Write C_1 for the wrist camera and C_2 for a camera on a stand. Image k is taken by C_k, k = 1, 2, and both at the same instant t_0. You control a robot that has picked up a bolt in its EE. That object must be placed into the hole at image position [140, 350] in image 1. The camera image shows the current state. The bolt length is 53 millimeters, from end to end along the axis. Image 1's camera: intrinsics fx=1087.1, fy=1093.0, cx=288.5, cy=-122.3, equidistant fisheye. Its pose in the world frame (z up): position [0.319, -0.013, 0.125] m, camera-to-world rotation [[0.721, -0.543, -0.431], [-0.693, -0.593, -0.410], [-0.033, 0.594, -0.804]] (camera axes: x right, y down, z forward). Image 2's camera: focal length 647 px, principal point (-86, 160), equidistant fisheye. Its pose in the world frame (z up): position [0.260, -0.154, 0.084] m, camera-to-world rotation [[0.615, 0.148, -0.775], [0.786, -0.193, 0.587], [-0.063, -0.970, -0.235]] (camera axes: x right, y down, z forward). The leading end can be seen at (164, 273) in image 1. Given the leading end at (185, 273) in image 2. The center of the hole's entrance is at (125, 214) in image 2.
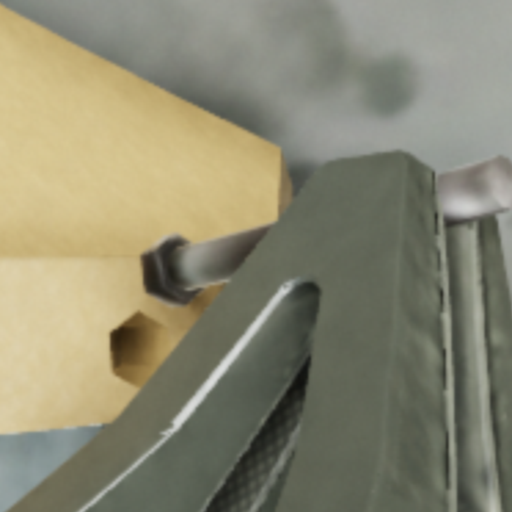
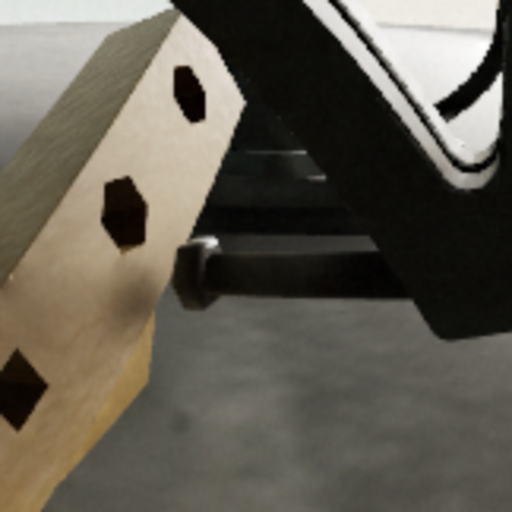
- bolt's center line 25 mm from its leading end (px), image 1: (301, 239)
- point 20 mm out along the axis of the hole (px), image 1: (238, 355)
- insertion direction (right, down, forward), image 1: [-0.66, 0.30, 0.68]
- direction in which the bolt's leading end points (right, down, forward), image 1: [-0.69, 0.40, 0.61]
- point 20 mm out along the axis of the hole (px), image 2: (266, 186)
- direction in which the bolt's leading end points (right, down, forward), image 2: [-0.59, 0.08, 0.80]
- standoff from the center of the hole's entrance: 4 mm
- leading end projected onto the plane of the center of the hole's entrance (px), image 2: (157, 276)
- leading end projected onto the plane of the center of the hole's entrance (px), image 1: (144, 273)
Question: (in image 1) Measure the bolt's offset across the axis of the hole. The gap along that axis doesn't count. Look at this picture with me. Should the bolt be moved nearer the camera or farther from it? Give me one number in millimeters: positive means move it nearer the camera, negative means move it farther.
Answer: +1 mm
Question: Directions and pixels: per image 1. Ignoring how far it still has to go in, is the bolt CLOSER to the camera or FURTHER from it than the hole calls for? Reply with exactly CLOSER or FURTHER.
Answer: FURTHER
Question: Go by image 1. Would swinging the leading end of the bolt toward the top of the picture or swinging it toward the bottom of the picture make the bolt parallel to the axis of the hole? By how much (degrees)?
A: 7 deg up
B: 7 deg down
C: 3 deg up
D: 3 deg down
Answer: A
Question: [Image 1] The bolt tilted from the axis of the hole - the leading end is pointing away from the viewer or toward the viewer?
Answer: toward
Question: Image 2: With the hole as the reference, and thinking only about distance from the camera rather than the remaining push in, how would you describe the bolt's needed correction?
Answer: Closer to the camera
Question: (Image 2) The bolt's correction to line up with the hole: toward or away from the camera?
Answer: Toward
